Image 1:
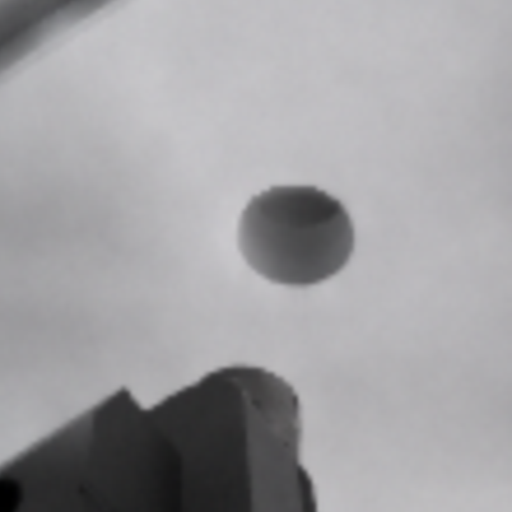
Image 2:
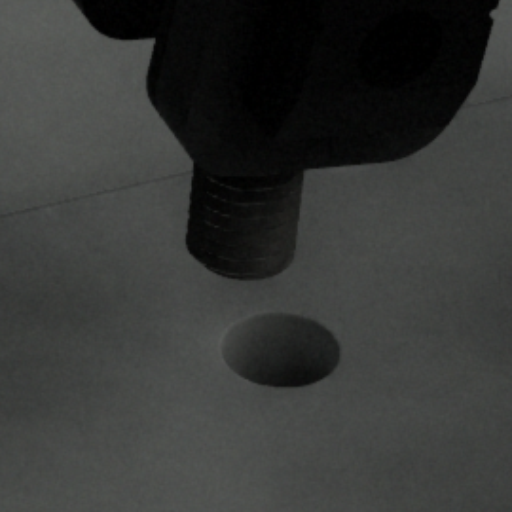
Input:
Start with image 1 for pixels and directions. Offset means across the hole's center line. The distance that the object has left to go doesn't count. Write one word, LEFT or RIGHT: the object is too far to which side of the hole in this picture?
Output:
LEFT
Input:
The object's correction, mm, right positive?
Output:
2.4 mm
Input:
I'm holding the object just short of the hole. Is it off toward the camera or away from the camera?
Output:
It's off away from the camera.
